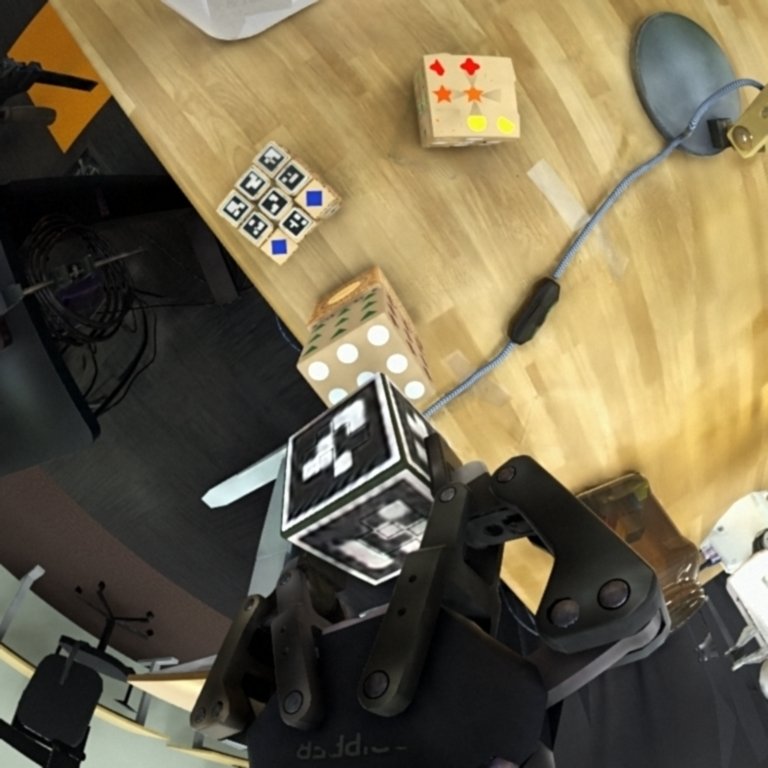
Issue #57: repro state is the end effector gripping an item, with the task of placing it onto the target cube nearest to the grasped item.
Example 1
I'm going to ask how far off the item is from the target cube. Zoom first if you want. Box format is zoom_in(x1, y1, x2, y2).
zoom_in(200, 280, 550, 630)
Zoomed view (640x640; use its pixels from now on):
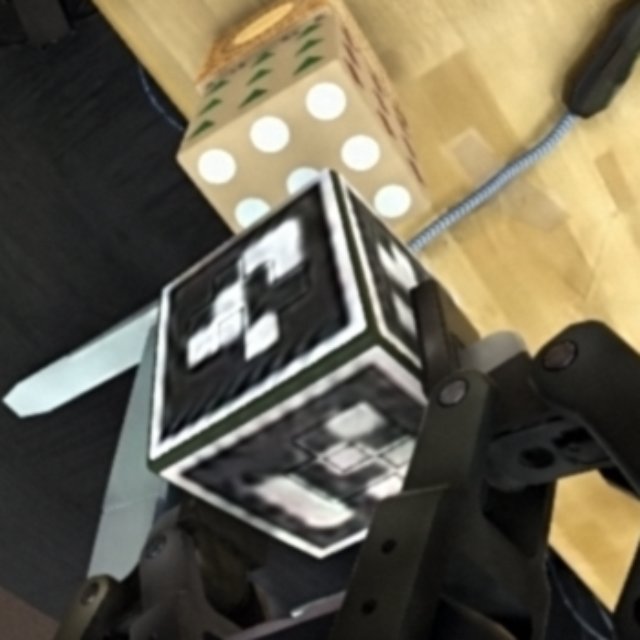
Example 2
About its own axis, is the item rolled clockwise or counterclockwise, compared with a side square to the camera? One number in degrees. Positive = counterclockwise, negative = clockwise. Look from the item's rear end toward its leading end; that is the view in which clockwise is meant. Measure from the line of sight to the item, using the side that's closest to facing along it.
32
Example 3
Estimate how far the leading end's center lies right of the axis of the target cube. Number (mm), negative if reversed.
1
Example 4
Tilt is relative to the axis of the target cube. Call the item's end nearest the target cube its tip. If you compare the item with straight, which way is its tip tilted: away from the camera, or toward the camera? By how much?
Toward the camera, 5 degrees
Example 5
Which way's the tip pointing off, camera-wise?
Toward the camera.
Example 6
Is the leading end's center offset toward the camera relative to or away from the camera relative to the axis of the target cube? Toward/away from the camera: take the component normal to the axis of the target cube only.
Away
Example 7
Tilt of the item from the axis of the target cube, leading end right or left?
Left
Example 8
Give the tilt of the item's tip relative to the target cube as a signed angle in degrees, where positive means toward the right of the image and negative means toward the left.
-5°
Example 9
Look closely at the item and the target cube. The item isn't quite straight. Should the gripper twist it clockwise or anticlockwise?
clockwise
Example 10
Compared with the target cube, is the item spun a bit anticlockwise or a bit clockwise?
anticlockwise
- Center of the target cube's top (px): (306, 185)
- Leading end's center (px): (309, 293)
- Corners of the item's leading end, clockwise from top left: (157, 288), (331, 161), (455, 294), (295, 393)
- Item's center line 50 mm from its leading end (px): (334, 452)
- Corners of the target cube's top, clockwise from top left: (176, 160), (338, 61), (433, 209), (280, 290)
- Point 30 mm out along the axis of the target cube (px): (306, 240)
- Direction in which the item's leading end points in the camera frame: [-0.13, -0.54, 0.83]
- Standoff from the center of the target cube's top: 36 mm
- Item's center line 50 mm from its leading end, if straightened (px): (311, 440)
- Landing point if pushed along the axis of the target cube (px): (308, 221)
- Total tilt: 7°
